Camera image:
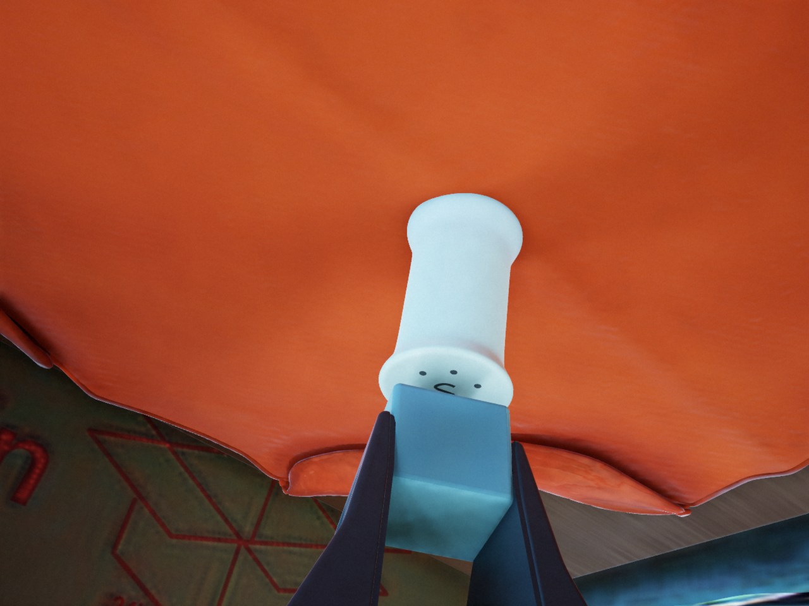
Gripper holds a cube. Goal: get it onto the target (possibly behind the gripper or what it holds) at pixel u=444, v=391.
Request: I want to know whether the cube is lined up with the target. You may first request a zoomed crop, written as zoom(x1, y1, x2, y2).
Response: zoom(270, 300, 560, 590)
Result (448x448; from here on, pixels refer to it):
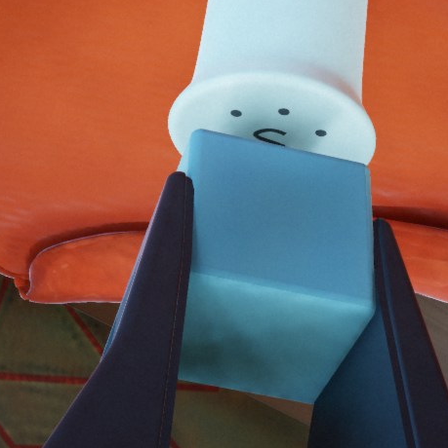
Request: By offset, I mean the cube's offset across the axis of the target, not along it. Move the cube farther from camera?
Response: Yes
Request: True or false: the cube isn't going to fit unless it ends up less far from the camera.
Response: False
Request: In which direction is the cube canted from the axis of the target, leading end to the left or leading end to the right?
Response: left
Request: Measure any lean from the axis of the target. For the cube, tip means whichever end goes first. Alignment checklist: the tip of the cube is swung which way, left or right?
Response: left
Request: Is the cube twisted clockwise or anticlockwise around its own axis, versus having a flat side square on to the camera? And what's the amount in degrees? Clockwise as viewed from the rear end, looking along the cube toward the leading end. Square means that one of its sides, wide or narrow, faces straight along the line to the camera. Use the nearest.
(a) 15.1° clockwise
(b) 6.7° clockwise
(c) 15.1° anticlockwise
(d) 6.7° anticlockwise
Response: a
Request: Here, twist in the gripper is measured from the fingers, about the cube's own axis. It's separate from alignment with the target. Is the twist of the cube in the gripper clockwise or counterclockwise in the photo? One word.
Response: counterclockwise
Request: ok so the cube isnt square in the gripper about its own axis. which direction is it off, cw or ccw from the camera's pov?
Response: ccw
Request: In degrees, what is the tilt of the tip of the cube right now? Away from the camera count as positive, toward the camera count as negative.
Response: +7.4°
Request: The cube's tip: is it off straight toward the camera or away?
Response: Away, by 7.4°.
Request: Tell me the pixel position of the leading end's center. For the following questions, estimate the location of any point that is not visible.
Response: (258, 196)
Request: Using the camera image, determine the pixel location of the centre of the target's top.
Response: (270, 141)
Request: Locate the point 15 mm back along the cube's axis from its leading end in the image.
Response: (255, 290)
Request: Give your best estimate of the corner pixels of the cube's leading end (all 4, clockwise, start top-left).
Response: (193, 122), (373, 160), (317, 262), (152, 228)
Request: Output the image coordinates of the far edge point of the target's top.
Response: (262, 196)
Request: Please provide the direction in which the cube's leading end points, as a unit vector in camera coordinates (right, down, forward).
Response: [0.05, -0.68, 0.73]
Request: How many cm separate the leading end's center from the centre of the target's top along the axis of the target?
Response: 1.02 cm
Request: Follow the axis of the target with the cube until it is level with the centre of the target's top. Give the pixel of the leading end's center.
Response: (266, 133)
